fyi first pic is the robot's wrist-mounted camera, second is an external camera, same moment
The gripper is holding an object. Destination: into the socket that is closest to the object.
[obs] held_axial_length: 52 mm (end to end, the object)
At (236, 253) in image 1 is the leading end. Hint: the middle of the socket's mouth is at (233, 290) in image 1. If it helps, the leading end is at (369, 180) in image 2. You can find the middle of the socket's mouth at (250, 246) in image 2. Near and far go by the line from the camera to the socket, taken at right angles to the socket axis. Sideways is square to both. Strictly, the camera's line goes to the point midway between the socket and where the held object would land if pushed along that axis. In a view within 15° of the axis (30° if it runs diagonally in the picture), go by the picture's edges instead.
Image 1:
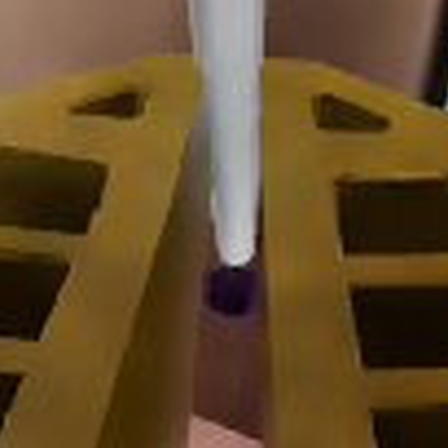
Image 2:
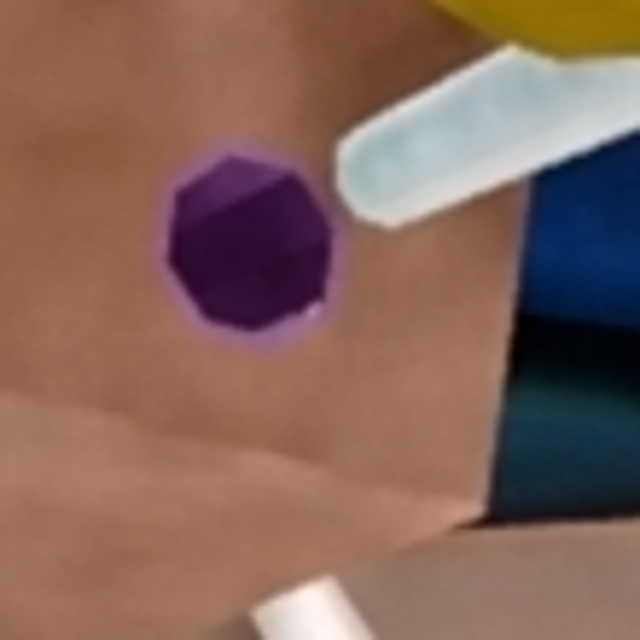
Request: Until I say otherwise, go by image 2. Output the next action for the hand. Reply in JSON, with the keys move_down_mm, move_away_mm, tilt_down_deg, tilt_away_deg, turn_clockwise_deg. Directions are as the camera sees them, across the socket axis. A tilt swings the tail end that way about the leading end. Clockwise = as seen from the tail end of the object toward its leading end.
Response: {"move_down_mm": 0.2, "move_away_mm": -0.5, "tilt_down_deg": 0, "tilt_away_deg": -6, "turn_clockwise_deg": 0}
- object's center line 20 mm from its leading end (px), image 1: (232, 152)
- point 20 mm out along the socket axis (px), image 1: (250, 199)
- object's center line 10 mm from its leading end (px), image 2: (517, 110)
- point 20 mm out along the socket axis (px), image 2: (491, 127)
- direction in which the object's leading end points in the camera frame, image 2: [-0.48, 0.19, 0.86]
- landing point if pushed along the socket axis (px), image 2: (259, 235)
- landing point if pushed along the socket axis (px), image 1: (229, 292)
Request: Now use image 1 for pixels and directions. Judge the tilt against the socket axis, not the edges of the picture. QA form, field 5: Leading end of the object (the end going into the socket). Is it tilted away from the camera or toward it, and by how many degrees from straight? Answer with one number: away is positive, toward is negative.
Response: 2°
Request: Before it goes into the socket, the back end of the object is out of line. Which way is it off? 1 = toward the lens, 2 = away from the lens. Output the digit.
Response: 1
